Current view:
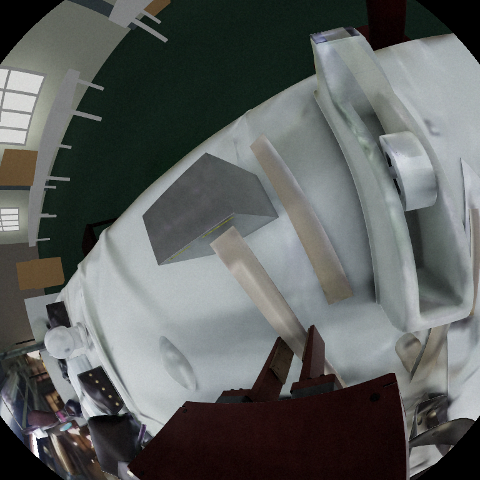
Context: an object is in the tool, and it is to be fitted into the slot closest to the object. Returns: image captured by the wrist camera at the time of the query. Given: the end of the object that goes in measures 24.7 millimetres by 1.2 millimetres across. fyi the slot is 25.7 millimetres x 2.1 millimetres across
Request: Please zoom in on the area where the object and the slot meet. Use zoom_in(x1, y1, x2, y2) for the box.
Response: zoom_in(180, 210, 350, 380)
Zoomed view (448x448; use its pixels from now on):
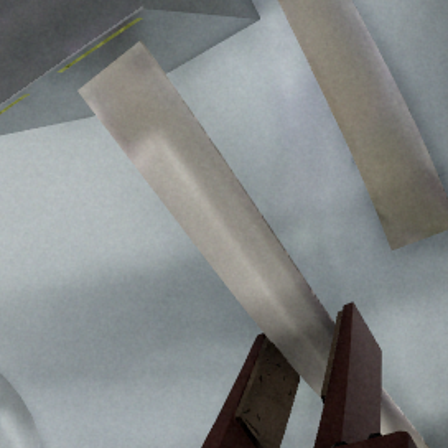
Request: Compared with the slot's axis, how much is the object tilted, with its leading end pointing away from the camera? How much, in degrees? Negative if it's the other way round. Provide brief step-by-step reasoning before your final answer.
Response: If it were straight, the object would be seen about 77° from end-on
It's seen about 91° from end-on
Its tail end leans 91 - 77 = 14° away from the camera, so its leading end points toward the camera
Answer: -14
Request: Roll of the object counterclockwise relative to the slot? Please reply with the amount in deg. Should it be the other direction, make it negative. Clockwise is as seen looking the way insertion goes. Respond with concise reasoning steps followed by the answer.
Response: Across its leading end, its midline runs from (75, 86) to (140, 40)
Matched to the slot, that would run from (76, 86) to (139, 40)
So it's rolled about 2° clockwise
Answer: -2
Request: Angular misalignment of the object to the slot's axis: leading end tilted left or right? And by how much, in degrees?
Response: Left, 13°
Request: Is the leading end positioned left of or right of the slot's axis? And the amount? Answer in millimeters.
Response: Right, 0.3 mm
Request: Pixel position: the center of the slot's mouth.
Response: (97, 46)
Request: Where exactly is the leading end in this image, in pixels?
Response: (106, 64)
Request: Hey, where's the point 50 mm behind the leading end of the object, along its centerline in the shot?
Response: (212, 206)
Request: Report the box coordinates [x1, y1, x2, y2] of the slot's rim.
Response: [63, 23, 134, 68]
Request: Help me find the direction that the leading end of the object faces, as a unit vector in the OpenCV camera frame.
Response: [-0.59, -0.80, -0.10]
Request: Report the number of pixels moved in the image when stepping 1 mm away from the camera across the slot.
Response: 1.0
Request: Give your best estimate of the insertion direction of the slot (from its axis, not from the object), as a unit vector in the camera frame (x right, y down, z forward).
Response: [-0.41, -0.89, 0.17]
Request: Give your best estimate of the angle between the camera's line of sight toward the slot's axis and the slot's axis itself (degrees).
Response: 74°
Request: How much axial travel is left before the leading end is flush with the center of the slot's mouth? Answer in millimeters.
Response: 5.6 mm
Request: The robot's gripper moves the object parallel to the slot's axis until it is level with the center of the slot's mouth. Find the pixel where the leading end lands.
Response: (98, 46)
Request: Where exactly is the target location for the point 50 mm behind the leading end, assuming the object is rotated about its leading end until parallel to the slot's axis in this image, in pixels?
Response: (184, 235)
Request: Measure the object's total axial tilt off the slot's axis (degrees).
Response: 19°
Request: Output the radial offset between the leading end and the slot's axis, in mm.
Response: 0.3 mm
